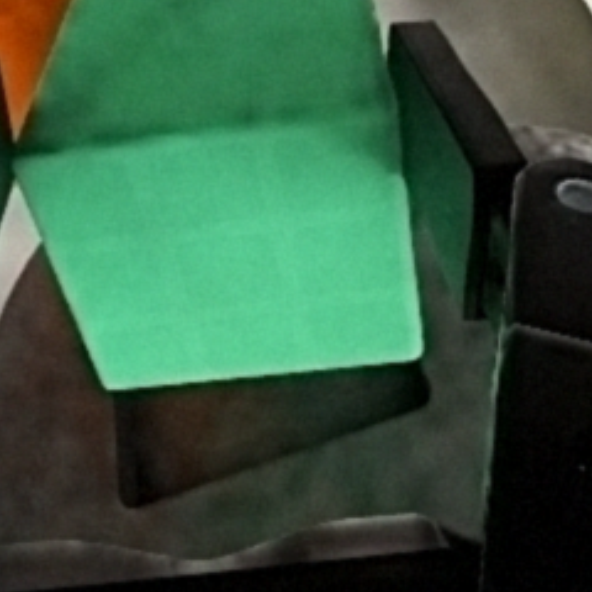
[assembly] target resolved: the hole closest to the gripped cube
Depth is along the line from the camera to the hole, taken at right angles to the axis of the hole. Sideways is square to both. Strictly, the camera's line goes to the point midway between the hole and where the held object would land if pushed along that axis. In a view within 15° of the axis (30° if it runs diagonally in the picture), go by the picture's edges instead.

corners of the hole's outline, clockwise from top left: [105, 251], [342, 169], [437, 402], [118, 515]
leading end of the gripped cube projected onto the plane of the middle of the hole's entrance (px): [279, 300]
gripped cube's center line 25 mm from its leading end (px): [234, 170]

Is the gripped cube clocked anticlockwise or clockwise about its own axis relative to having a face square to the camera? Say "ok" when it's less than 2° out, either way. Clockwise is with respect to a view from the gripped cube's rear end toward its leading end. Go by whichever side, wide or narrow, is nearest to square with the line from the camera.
clockwise
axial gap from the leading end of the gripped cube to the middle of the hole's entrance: 18 mm
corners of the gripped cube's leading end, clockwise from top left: [143, 178], [381, 145], [423, 364], [103, 395]

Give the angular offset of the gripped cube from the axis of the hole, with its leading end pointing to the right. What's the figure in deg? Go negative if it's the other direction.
-5
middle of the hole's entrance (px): [247, 316]
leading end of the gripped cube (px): [259, 255]

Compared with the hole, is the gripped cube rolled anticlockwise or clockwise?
clockwise

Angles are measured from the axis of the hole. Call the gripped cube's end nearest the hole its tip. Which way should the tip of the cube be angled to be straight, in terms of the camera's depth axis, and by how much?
Away from the camera, 4°
